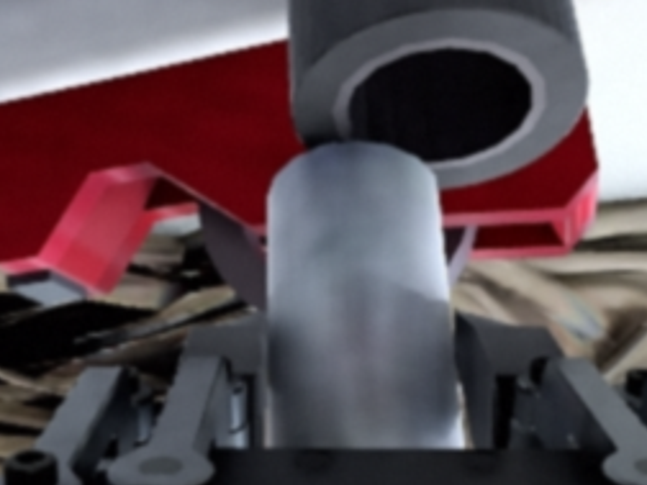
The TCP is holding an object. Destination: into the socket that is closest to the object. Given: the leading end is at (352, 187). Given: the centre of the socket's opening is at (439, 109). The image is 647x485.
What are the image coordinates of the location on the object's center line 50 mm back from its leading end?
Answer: (363, 400)
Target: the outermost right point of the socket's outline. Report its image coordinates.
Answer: (533, 99)
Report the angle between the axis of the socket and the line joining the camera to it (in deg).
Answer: 53°
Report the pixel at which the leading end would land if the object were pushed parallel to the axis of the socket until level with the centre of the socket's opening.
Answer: (352, 178)
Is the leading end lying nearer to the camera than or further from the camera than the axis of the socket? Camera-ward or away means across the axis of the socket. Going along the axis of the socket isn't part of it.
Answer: further
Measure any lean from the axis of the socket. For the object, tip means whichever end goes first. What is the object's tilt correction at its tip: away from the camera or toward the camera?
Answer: The tip needs 3° toward the camera.
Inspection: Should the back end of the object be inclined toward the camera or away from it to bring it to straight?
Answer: The back end should be inclined 3° away from the camera.
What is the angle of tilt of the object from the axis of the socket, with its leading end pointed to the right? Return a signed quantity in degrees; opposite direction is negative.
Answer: 1
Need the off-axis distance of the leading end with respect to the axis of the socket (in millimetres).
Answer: 28.4 mm
